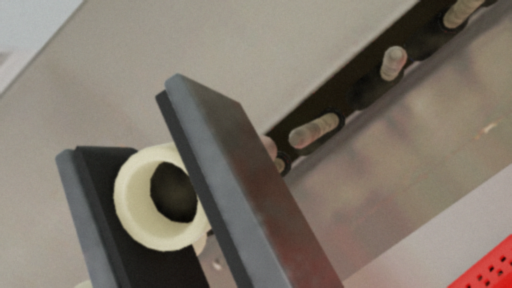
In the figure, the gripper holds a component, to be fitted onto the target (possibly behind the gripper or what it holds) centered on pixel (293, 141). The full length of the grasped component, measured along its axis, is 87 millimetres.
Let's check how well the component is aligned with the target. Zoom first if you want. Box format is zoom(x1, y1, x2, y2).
zoom(210, 100, 310, 200)
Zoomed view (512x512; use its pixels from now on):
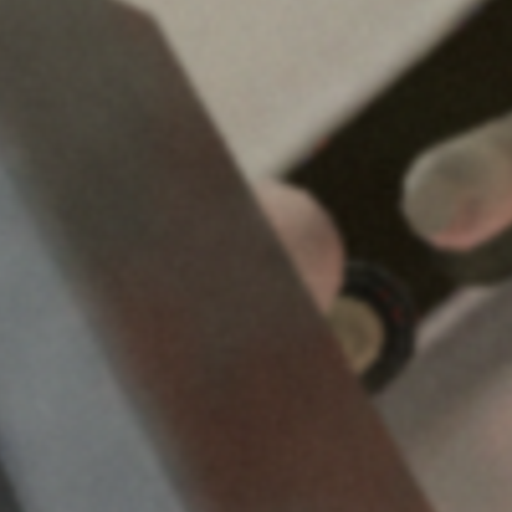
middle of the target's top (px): (429, 210)
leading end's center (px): (264, 260)
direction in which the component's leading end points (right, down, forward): [0.25, -0.10, 0.96]
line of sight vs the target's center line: 12 deg
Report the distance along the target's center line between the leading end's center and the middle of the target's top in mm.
Can't tell exactly from nearly end-on: probably 2 to 22 mm. A look from the side would settle it.
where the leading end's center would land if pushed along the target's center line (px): (304, 241)
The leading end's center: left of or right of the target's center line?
left
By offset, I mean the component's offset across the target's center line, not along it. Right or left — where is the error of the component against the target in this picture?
Left
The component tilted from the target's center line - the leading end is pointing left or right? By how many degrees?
Hard to tell from this view: somewhere between 12 deg left and 26 deg right. A closer look or another angle would help.
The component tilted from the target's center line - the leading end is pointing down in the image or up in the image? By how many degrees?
Hard to tell from this view: somewhere between 26 deg up and 12 deg down. A closer look or another angle would help.
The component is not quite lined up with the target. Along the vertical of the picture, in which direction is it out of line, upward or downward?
Downward
